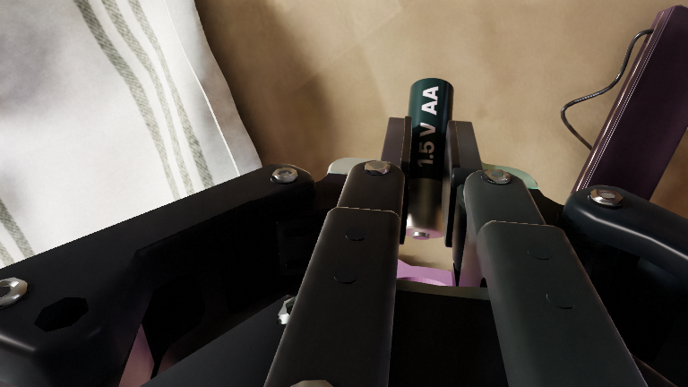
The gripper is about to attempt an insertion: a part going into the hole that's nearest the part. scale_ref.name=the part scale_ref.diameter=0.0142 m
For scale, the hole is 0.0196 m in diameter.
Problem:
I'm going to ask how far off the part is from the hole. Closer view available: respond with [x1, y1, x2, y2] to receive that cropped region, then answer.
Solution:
[210, 7, 590, 387]
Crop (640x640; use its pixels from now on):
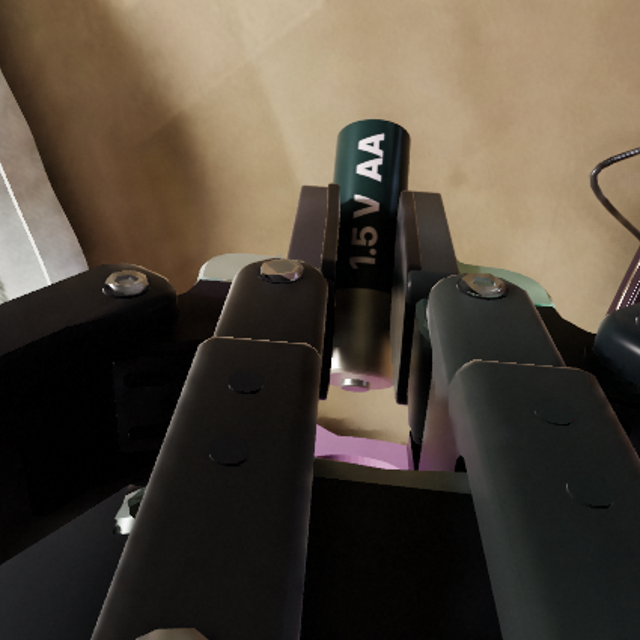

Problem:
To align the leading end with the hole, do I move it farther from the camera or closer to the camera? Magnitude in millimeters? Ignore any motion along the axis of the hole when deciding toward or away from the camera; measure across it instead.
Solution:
farther, 5.1 mm

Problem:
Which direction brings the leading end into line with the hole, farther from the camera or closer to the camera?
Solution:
farther

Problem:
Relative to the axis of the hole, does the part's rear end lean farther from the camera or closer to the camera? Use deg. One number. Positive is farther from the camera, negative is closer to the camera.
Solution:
23

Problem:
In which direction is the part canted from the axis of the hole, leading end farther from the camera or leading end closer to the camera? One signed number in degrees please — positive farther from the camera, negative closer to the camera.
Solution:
-23

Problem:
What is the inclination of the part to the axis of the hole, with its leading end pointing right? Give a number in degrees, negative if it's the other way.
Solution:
0

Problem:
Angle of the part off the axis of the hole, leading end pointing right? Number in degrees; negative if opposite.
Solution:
0

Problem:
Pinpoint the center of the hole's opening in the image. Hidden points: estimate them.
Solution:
(351, 471)

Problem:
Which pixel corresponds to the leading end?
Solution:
(354, 389)

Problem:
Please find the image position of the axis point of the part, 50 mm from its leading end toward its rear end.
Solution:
(373, 136)

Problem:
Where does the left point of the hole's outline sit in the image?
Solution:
(298, 465)

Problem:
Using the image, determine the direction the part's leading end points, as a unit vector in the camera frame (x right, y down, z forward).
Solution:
[-0.12, 0.95, -0.28]

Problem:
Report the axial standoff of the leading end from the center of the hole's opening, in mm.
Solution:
16.5 mm

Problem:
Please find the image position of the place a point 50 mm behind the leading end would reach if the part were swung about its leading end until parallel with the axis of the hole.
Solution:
(373, 96)

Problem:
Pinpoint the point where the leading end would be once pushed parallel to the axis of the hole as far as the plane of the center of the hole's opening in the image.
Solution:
(348, 480)

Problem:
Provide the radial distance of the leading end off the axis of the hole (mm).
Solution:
5.1 mm
